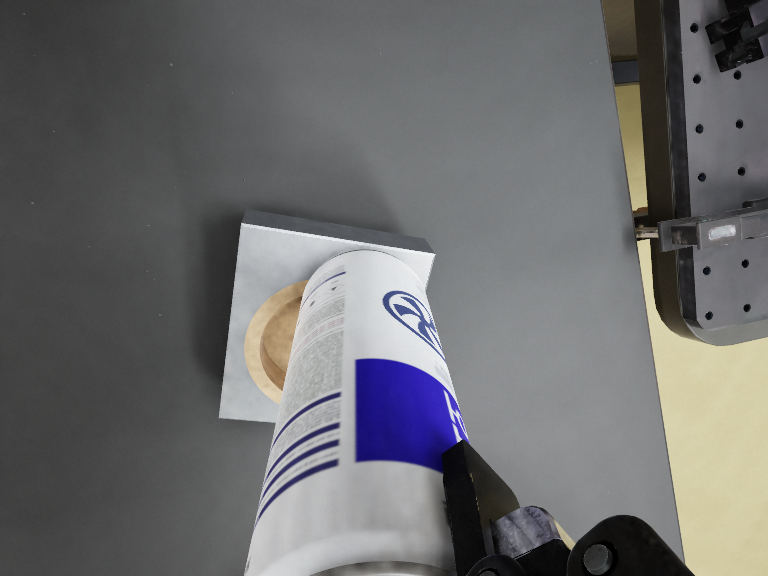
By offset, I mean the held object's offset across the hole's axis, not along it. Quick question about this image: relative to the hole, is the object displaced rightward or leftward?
It's displaced rightward.
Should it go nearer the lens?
No
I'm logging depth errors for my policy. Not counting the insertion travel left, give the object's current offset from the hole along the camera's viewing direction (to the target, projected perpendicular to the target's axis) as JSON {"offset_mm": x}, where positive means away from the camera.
{"offset_mm": -24}
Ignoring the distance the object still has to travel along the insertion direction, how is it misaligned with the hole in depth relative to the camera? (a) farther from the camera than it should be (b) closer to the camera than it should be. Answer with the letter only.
b
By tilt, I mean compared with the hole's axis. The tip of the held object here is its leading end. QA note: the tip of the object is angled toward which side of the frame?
Right
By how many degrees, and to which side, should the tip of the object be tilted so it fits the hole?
5.3° to the left
